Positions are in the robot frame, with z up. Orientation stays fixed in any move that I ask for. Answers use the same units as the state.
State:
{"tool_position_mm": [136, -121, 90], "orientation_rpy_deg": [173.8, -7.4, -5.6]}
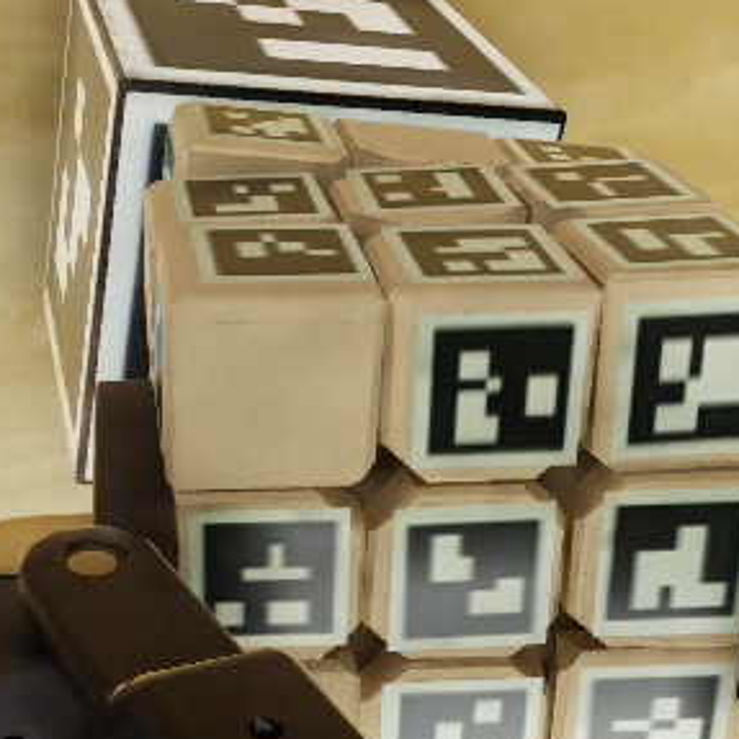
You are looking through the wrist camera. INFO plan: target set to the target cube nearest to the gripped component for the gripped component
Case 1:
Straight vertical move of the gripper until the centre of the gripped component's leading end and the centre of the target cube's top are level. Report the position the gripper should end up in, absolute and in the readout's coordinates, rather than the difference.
[136, -121, 81]
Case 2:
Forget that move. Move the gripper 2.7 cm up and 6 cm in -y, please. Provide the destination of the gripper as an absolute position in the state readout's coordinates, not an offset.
[136, -181, 117]
